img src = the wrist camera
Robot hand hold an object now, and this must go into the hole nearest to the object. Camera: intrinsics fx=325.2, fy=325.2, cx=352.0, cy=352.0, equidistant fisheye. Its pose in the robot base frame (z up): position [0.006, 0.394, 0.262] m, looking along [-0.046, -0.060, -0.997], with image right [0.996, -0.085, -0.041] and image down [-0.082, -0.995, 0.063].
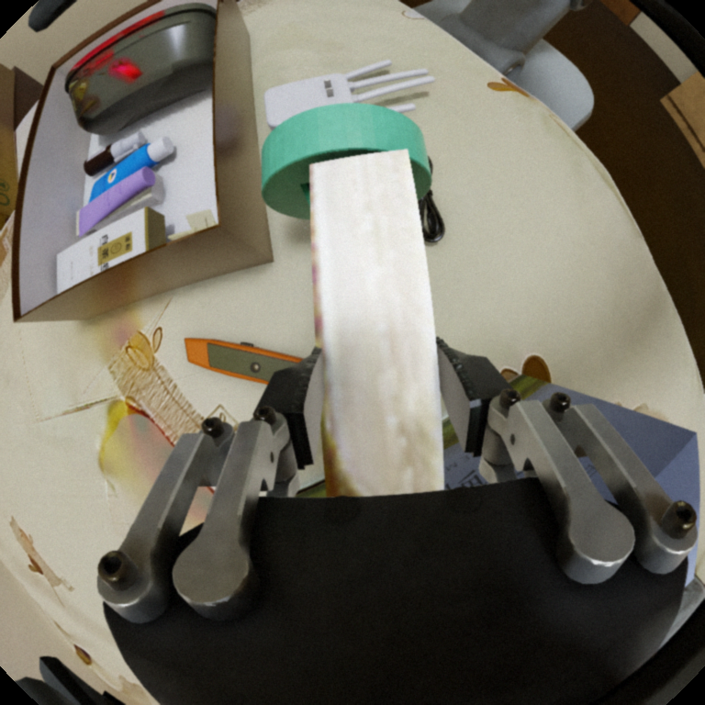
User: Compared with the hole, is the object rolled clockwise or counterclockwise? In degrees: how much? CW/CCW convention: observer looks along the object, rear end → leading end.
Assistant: 8° counterclockwise
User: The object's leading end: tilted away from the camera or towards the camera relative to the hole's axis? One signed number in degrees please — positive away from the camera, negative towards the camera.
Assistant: 9
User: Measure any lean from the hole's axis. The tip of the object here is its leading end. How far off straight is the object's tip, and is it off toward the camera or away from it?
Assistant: 9°, away from the camera
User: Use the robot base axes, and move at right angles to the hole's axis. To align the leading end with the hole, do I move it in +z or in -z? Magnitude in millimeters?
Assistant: 33.4 mm -z
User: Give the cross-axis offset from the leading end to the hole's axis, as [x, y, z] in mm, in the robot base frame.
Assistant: [-9.6, 0.0, -33.4]
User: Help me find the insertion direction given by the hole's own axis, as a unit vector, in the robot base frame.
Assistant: [0.00, 1.00, 0.00]
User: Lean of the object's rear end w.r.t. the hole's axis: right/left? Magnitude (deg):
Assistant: 1° left
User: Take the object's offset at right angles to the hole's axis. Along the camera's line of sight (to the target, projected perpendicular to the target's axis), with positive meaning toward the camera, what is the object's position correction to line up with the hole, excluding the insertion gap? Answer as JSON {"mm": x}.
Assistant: {"mm": -33.3}
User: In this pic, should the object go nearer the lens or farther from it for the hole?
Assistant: Farther
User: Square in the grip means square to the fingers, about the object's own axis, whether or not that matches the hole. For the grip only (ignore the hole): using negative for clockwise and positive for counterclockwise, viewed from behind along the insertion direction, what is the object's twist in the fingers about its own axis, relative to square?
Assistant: 8°
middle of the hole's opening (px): (347, 192)
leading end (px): (363, 176)
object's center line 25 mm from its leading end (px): (367, 217)
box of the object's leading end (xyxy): [309, 149, 410, 200]
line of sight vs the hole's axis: 65°
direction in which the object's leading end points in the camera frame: [-0.07, -0.99, 0.10]
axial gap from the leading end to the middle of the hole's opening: 6.5 mm
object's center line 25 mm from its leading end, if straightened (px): (368, 220)
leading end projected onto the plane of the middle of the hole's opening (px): (362, 165)
